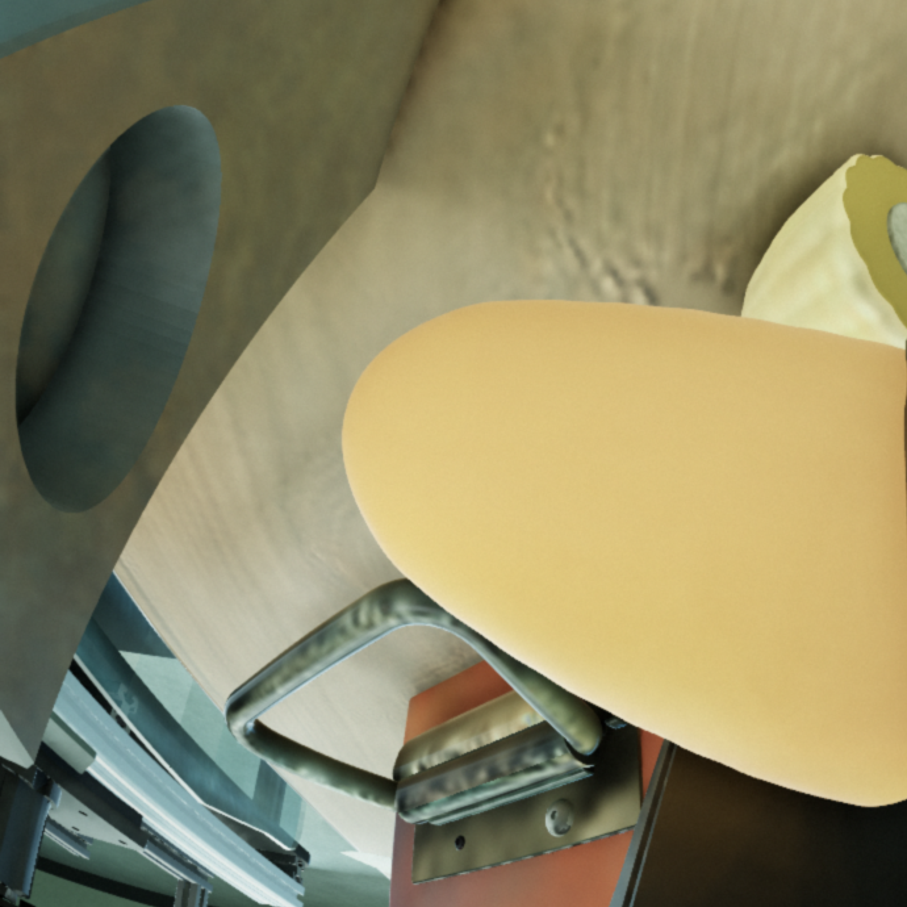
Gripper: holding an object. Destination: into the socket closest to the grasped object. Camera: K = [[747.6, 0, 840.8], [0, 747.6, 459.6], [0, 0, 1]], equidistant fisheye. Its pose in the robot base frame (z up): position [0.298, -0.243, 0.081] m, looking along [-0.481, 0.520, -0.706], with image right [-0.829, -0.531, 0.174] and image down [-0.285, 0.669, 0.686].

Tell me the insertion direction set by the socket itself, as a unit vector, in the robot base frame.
[1.00, 0.00, 0.00]
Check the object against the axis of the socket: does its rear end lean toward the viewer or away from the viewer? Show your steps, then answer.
If it were straight, the object would be seen about 82° from end-on
It's seen about 77° from end-on
Its rear end leans 82 - 77 = 5° toward the viewer, so its leading end points away from the viewer
So: toward
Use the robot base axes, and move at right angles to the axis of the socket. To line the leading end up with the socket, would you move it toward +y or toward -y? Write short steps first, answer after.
Move toward the bottom of the picture ≈ -0.9 mm, along [0.00, 0.73, 0.69]
Move away from the viewer ≈ -0.6 mm, along [0.00, 0.69, -0.73]
y: -0.9 × 0.73 + -0.6 × 0.69 = -1.1 mm
So: -y
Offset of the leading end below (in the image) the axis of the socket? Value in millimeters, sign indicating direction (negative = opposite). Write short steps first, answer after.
Leading end at [351, 402], socket at [130, 310]
Gap along the axis ≈ 18.7 mm
Pushed straight in, it lands at [129, 324]
Its miss has a component of 13.9 px toward the bottom of the picture
Scale that way ≈ 14.7 px/mm
Offset = 13.9 / 14.7 = 0.9 mm
So: 0.9
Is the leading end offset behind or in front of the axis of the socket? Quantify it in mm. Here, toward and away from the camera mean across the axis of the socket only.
0.6 mm behind
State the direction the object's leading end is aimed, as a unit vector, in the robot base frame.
[1.00, 0.04, -0.09]
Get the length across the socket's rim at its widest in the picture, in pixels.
424
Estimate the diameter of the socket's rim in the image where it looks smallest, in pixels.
166
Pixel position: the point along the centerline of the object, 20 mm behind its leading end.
[615, 495]
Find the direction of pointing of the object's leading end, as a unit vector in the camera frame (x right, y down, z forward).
[-0.86, -0.32, -0.40]
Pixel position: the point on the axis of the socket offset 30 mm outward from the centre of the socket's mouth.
[505, 437]
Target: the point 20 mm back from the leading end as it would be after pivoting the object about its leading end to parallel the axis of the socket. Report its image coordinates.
[614, 484]
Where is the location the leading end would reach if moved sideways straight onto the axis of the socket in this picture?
[354, 388]
